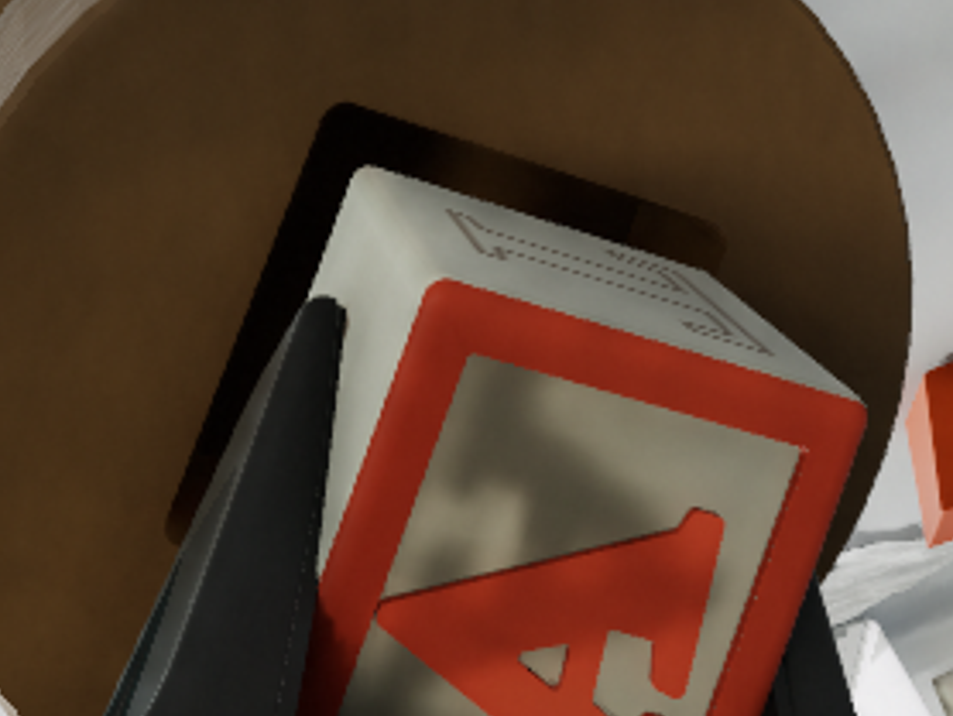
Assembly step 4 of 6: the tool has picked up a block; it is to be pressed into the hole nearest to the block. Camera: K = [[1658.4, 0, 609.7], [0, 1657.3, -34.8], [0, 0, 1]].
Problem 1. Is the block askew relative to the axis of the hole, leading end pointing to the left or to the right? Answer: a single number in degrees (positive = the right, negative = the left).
3

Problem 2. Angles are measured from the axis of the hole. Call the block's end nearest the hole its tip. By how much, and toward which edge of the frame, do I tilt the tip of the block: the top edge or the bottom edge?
4° toward the top edge

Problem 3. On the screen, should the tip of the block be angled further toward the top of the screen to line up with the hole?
Yes

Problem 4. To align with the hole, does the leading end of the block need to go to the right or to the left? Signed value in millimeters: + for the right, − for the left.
0

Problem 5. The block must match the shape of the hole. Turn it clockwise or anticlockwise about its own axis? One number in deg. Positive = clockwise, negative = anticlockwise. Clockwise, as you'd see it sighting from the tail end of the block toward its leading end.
1

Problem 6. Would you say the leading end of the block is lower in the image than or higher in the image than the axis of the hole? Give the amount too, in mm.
0 mm
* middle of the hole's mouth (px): (459, 378)
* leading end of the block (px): (472, 402)
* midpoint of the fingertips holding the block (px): (531, 407)
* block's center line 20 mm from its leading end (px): (538, 510)
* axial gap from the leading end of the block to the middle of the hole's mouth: 5 mm
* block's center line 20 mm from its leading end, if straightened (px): (553, 527)
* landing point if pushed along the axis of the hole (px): (456, 377)
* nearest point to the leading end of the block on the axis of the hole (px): (475, 402)
